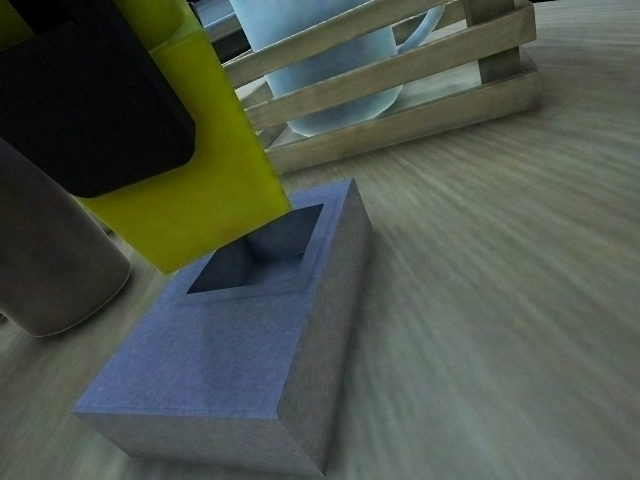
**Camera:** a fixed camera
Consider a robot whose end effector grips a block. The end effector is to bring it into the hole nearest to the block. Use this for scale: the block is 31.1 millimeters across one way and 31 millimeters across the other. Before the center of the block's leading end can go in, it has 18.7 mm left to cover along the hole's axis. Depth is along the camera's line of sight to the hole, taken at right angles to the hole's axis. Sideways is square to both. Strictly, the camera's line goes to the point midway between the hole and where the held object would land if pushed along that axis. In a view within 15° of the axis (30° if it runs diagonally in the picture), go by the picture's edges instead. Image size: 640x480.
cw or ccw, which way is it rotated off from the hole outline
ccw

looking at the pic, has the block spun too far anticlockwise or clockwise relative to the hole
anticlockwise

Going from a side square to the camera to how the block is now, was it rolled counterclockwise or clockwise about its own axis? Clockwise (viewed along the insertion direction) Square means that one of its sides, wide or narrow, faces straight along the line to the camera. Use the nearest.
Clockwise

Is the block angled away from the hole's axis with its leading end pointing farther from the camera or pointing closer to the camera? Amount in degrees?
19.0° farther

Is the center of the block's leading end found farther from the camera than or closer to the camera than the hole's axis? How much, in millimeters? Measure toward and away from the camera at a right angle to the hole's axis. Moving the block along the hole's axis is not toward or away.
4 mm closer

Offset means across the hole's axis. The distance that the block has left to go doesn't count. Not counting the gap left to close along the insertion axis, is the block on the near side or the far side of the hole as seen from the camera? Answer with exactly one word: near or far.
near

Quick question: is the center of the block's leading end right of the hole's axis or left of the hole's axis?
Left

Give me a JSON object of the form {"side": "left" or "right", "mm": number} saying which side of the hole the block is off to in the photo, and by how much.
{"side": "left", "mm": 4}

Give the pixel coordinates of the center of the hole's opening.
(259, 246)

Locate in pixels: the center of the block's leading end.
(215, 200)

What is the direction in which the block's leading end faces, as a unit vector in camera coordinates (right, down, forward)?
[0.27, 0.59, 0.76]

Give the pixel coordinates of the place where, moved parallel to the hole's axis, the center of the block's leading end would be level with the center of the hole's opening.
(251, 258)

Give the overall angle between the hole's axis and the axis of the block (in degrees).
19.3
